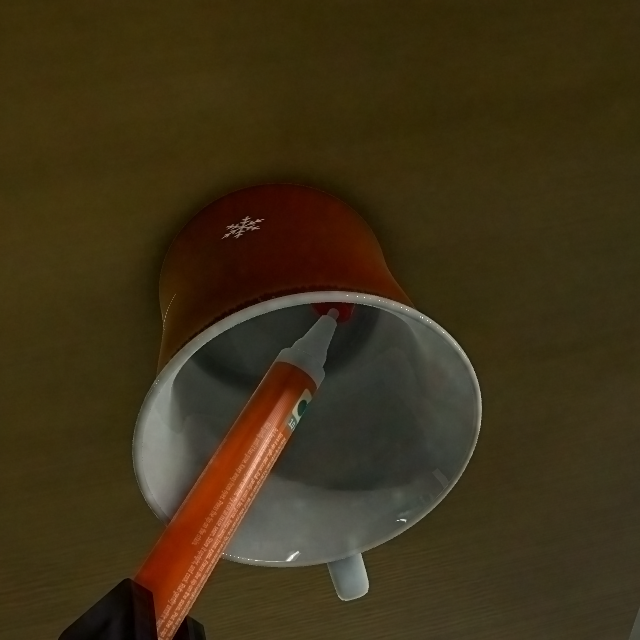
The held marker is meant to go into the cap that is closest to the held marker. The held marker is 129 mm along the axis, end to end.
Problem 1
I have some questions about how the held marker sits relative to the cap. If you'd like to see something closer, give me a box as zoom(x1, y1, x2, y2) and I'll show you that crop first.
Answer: zoom(300, 280, 410, 390)
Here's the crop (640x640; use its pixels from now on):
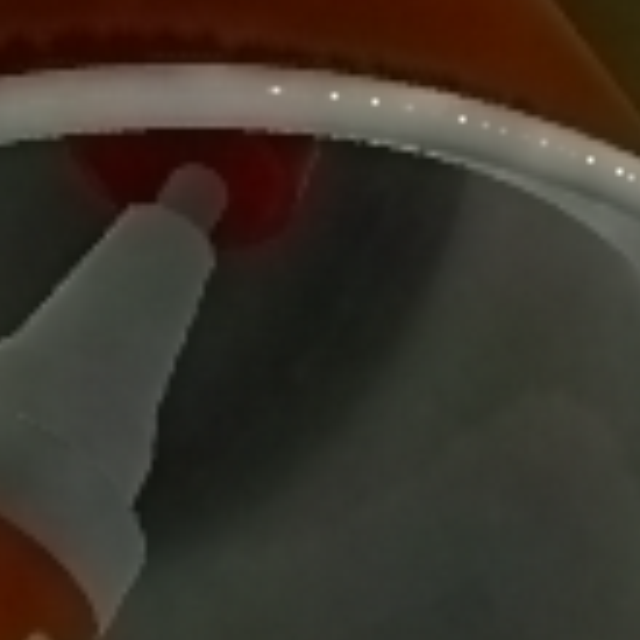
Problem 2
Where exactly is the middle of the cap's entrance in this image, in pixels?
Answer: (178, 166)
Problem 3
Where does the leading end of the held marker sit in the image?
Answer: (206, 178)
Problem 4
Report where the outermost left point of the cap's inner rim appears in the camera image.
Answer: (85, 118)
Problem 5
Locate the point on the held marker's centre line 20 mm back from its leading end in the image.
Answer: (52, 428)
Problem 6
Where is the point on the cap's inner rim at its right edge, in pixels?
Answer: (271, 214)
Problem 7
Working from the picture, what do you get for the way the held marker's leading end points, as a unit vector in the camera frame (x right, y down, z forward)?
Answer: [0.45, -0.72, 0.53]
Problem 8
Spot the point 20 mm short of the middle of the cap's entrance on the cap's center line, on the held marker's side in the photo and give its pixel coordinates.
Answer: (47, 419)
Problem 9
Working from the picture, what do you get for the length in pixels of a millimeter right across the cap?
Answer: 16.4
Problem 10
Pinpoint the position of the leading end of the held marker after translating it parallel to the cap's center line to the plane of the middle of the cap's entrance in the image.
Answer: (215, 159)
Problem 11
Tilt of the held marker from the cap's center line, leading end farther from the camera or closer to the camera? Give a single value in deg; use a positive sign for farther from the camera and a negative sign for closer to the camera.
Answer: -1
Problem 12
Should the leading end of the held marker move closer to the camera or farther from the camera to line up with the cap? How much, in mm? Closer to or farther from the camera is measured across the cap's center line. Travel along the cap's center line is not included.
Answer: farther, 2.5 mm
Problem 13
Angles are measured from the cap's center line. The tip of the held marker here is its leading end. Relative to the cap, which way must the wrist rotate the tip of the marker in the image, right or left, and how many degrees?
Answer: Left, 4 degrees
